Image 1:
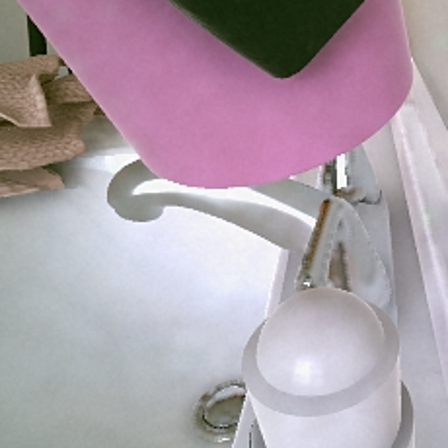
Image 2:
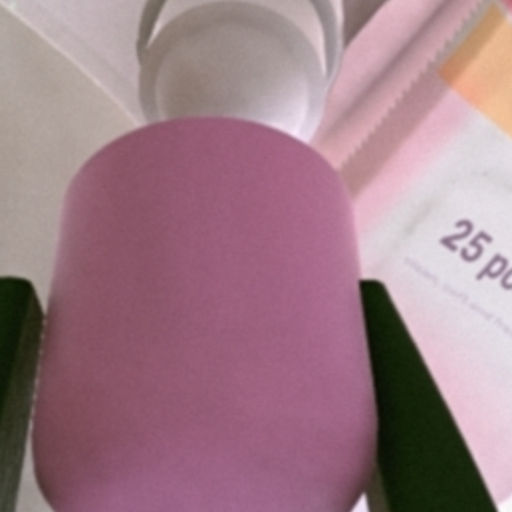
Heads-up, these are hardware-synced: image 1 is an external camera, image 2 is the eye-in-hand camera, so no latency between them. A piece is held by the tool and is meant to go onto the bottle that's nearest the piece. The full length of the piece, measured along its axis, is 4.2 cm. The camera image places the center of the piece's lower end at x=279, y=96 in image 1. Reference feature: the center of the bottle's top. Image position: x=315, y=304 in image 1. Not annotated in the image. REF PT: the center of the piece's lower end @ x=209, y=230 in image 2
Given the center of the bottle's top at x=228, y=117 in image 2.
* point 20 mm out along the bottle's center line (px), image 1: x=300, y=211
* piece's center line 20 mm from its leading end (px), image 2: x=208, y=352
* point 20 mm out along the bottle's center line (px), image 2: x=220, y=170
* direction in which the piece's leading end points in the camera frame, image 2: [-0.07, -0.67, 0.74]
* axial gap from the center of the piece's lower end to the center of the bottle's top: 0.0380 m
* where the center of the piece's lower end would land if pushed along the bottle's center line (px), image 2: x=226, y=118
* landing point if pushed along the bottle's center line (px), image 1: x=314, y=304
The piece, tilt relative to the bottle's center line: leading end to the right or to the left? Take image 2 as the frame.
left
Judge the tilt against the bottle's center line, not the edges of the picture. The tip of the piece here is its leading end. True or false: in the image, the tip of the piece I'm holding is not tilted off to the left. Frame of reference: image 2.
False
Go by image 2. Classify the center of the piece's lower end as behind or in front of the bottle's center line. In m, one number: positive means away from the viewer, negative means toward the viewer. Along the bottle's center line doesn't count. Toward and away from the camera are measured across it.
0.0002
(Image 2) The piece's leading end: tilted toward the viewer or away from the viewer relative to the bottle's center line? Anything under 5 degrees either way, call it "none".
toward
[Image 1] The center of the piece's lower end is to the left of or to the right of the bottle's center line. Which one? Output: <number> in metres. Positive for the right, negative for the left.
-0.0003
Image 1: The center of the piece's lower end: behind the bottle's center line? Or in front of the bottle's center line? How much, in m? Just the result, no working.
0.0002 m behind
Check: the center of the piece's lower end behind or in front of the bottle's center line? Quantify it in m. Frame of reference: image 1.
0.0002 m behind
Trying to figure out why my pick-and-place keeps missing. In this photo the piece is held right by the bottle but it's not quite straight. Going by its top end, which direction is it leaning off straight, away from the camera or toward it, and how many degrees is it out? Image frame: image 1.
Toward the camera, 10°
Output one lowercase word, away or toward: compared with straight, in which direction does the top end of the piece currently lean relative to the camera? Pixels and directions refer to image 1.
toward
